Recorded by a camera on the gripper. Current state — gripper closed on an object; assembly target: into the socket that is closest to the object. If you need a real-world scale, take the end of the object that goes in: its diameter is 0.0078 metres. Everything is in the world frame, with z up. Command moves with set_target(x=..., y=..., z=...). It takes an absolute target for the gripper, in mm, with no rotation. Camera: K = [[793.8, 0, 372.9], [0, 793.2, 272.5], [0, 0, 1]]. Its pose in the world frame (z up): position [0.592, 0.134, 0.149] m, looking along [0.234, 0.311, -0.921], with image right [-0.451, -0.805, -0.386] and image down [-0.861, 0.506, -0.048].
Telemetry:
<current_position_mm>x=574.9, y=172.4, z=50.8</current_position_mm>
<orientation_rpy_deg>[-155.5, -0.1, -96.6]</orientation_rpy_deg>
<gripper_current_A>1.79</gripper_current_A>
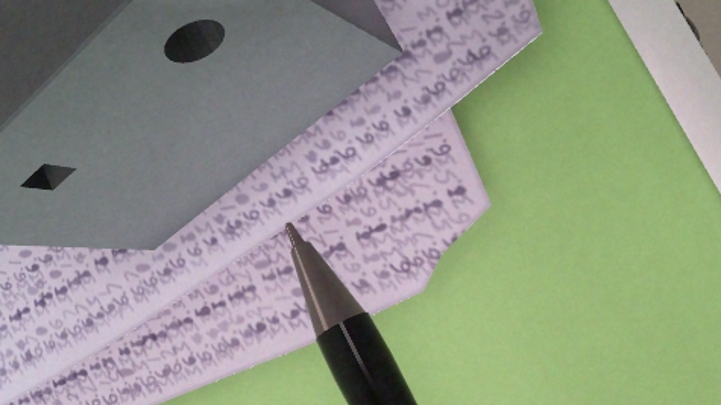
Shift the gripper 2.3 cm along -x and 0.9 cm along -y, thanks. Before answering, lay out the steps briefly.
Now at x=574.9, y=172.4, z=50.8
Move by x=-23.0, y=-9.0, z=0.0
x: 574.9 - 23.0 = 551.9
y: 172.4 - 9.0 = 163.4
z: 50.8 + 0.0 = 50.8
Answer: set_target(x=551.9, y=163.4, z=50.8)

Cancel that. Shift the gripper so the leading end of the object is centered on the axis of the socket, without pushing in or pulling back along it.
set_target(x=574.9, y=173.4, z=48.9)
